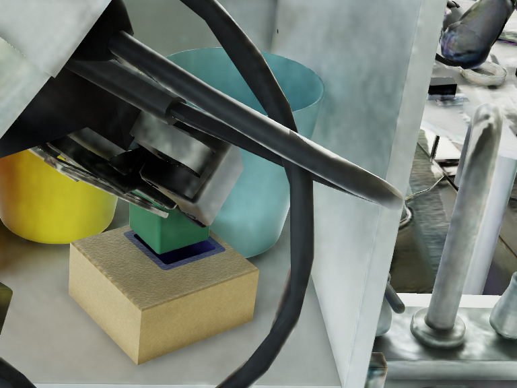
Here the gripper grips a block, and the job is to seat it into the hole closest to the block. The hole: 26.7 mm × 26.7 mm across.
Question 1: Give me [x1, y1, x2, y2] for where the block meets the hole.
[60, 150, 250, 340]
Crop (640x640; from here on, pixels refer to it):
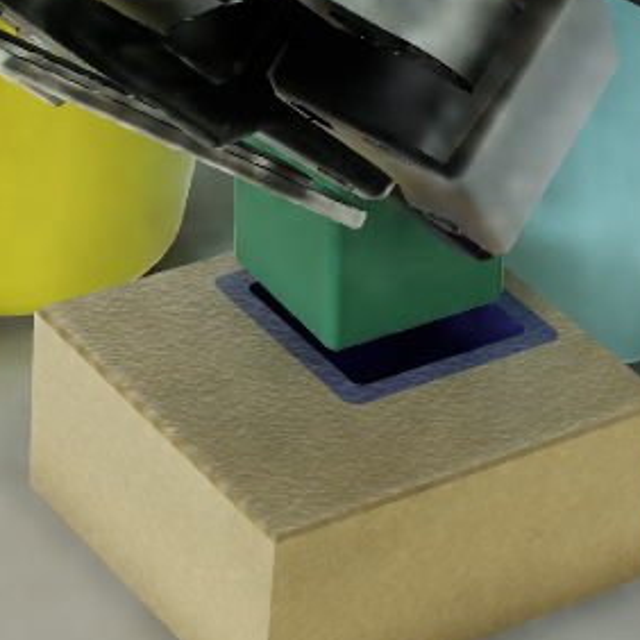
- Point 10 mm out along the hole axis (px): x=392, y=243
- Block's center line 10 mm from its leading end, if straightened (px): x=373, y=215
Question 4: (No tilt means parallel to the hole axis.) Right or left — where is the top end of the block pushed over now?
It is pushed over to the left.
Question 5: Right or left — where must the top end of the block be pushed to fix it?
It must be pushed to the right.
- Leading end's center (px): x=367, y=280
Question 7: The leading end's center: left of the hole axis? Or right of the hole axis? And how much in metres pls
0.003 m left
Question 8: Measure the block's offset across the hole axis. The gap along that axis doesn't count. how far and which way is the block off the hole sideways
3 mm left
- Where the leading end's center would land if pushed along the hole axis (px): x=366, y=300
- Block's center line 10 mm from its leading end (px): x=369, y=215
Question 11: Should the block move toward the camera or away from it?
toward
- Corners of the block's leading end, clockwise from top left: x=230, y=259, x=401, y=209, x=505, y=301, x=331, y=356
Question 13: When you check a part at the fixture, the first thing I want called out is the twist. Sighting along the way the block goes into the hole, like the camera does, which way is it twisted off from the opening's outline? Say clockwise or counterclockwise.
clockwise
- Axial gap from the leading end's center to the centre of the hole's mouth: 0.003 m
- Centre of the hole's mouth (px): x=386, y=308
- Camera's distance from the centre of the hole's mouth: 44.6 cm
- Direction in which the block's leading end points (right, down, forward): [-0.07, 0.86, 0.50]
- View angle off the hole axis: 57°
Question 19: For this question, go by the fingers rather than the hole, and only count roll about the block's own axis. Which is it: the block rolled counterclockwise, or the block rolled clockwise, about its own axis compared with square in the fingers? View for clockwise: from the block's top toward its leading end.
Clockwise
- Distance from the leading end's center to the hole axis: 0.003 m
